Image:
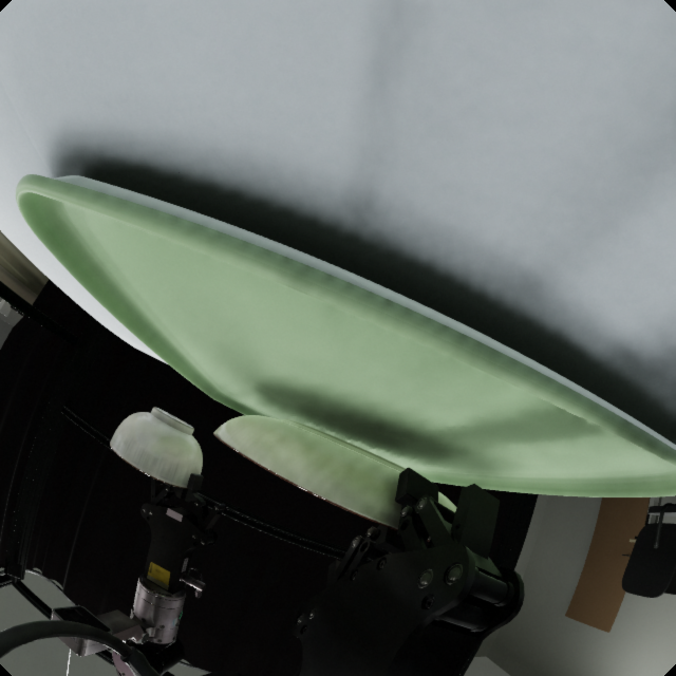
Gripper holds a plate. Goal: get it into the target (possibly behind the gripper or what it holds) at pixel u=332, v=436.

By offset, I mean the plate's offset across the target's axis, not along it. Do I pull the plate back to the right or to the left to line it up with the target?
left
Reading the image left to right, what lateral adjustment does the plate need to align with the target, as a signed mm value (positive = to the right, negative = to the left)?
-19.3 mm
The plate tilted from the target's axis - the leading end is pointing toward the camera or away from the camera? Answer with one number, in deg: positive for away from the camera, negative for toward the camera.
+2
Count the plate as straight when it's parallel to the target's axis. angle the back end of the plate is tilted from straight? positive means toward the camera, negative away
+2°
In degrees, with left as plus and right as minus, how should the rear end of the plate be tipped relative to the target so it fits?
-4°
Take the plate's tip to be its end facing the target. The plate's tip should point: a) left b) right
a
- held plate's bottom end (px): (355, 455)
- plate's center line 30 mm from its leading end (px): (336, 495)
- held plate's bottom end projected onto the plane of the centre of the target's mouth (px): (359, 445)
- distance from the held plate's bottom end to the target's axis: 19.7 mm
